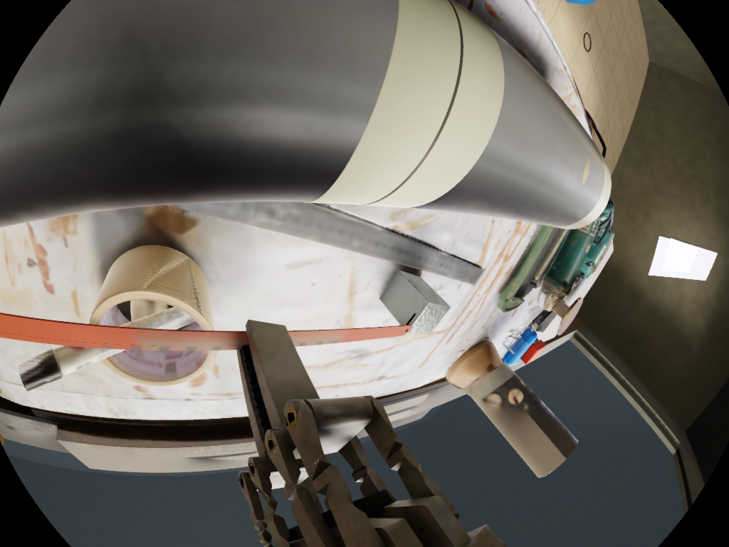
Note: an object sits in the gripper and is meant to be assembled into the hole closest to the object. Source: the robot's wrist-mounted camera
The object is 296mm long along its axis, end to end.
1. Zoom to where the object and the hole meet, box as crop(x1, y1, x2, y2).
crop(350, 290, 450, 390)
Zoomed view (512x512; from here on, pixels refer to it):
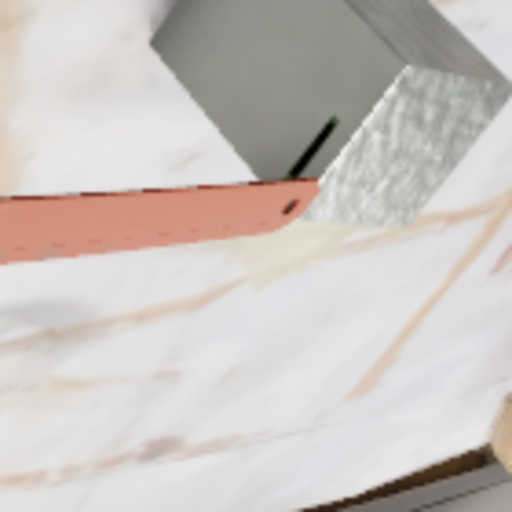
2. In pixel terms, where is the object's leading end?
(309, 202)
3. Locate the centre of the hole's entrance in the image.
(311, 151)
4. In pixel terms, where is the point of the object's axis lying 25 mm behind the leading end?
(232, 210)
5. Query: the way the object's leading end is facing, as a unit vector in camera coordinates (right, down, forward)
[0.63, 0.12, 0.77]
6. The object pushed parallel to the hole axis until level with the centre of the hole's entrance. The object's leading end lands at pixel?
(311, 202)
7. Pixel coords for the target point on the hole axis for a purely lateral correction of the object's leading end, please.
(309, 151)
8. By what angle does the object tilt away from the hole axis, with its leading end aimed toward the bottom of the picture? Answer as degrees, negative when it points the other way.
-5
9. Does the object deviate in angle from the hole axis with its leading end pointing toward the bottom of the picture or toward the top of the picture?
up
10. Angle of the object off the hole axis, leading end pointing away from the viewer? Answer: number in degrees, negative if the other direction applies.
9
